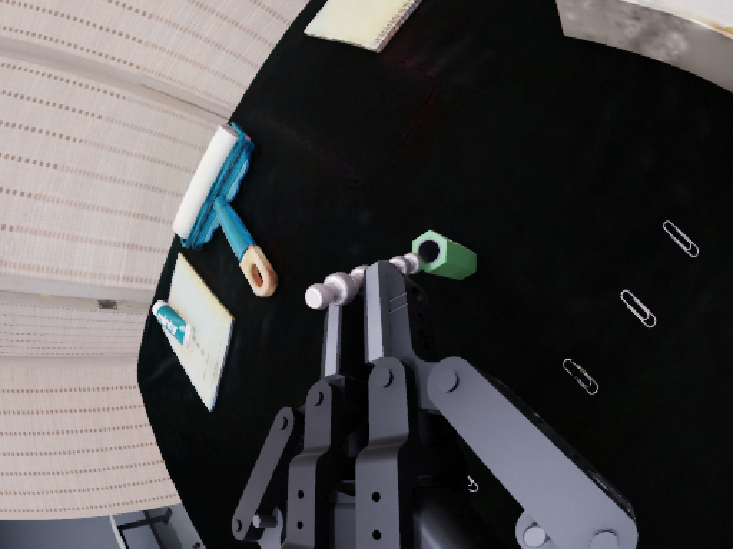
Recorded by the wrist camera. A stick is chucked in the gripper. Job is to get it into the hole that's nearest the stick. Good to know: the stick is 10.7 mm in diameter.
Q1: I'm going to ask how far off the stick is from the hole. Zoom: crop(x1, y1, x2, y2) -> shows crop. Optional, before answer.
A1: crop(340, 170, 490, 320)
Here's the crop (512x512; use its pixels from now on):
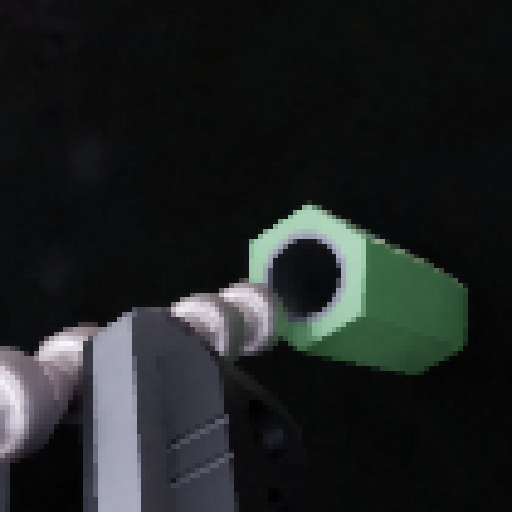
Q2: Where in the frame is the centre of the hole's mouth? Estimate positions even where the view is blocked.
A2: (304, 276)
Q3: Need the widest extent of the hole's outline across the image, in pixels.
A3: 80 px
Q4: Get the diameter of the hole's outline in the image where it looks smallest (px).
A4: 71 px
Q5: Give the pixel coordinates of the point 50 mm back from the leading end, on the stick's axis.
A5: (80, 377)
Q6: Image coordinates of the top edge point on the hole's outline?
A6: (315, 238)
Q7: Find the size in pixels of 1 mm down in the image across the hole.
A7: 6.8
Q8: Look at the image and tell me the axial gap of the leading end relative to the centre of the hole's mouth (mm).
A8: 3.5 mm
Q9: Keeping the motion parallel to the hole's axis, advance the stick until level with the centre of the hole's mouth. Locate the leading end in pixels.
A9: (263, 319)
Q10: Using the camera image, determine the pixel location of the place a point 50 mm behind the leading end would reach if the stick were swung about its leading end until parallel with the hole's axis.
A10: (38, 265)
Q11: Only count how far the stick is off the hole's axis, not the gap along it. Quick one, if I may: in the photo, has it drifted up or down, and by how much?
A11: Down, 7.8 mm
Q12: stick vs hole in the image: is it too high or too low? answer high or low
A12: low
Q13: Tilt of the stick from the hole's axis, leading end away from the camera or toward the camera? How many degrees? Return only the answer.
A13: away, 10°
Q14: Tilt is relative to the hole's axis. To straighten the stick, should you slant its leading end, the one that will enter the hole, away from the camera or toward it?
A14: toward
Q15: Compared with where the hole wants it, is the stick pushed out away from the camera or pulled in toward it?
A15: Pushed out
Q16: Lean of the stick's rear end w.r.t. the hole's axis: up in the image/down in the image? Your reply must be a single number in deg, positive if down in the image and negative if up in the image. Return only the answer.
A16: 12
